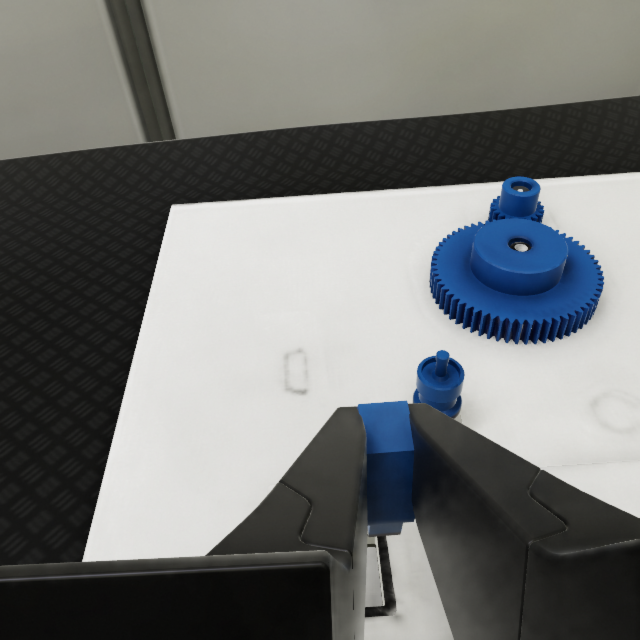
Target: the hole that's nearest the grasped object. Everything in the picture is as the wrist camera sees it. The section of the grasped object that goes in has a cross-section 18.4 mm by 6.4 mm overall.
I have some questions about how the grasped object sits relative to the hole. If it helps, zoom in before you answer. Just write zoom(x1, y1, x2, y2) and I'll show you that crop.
zoom(210, 260, 590, 640)
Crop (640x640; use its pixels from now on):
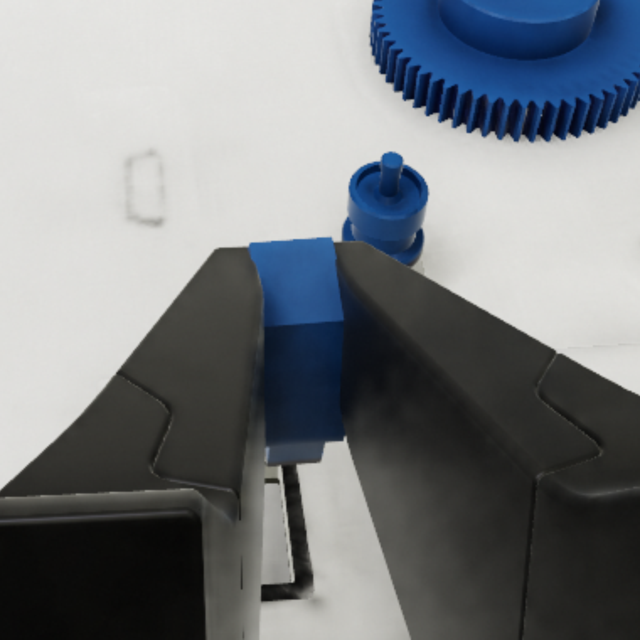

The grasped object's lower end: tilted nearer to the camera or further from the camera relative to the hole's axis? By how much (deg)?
7 deg further

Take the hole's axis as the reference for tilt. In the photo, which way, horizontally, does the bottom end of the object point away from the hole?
Left
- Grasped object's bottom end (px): [283, 389]
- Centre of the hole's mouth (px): [261, 515]
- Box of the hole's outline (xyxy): [230, 451, 295, 586]
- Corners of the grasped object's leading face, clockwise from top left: [248, 323], [298, 319], [321, 462], [266, 467]
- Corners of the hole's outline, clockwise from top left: [230, 454], [280, 451], [295, 582], [241, 586]
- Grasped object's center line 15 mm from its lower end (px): [290, 333]
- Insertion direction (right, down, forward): [0.05, 0.72, 0.69]
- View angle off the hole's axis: 24 deg
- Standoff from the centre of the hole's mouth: 35.2 mm
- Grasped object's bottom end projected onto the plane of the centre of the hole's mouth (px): [280, 516]
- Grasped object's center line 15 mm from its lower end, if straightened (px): [284, 318]
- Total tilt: 7 deg
